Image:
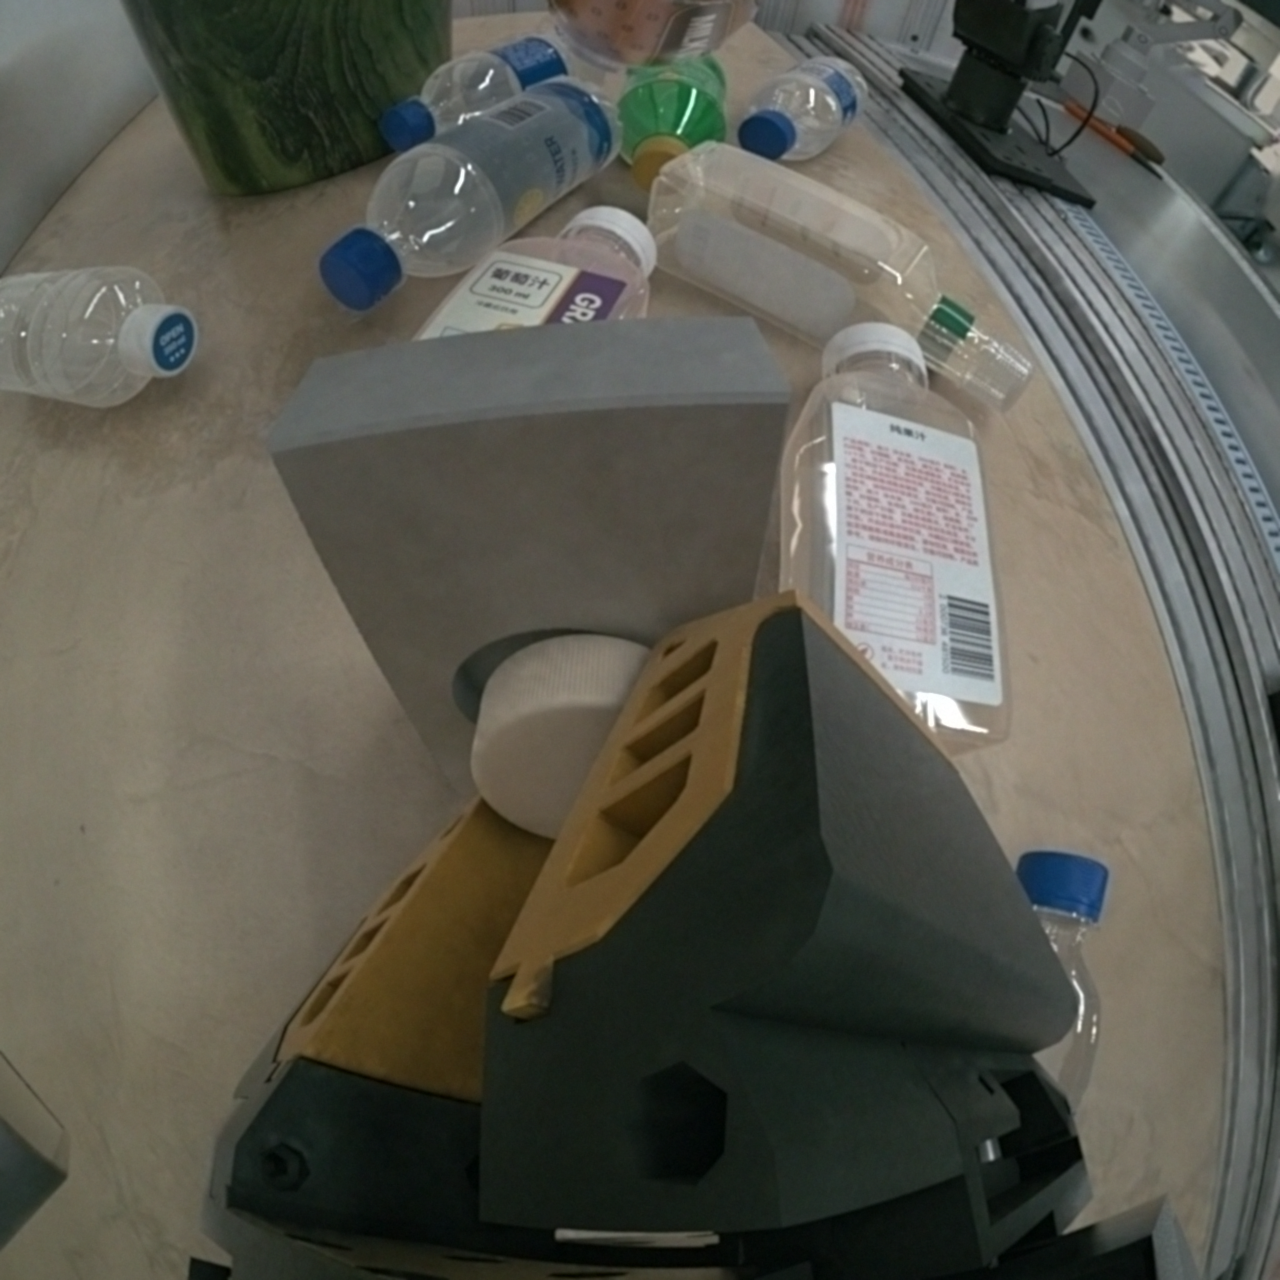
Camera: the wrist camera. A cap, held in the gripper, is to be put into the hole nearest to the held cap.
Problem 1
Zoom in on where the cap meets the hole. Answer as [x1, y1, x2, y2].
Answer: [300, 480, 810, 990]
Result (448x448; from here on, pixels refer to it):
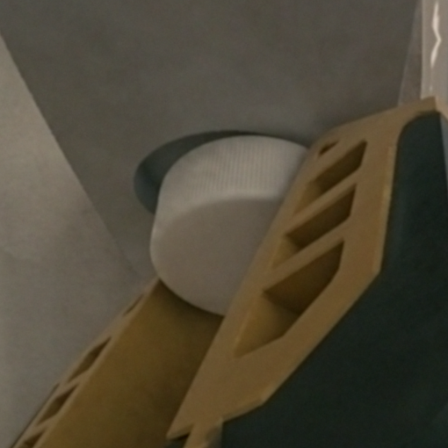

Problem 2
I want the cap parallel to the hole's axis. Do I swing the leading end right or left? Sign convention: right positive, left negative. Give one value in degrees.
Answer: -5

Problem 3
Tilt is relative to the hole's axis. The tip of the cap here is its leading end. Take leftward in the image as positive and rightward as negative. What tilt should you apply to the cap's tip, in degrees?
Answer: 5°

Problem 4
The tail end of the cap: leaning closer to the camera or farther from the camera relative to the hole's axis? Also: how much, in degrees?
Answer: Closer, 13°

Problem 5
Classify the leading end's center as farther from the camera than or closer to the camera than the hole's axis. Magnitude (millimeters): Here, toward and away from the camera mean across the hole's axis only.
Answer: Farther, 0.5 mm
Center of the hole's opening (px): (228, 189)
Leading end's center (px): (254, 209)
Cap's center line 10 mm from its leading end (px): (252, 251)
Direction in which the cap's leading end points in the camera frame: [-0.01, -0.63, 0.77]
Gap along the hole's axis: 4.4 mm
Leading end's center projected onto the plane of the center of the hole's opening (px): (253, 190)
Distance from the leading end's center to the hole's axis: 4.9 mm
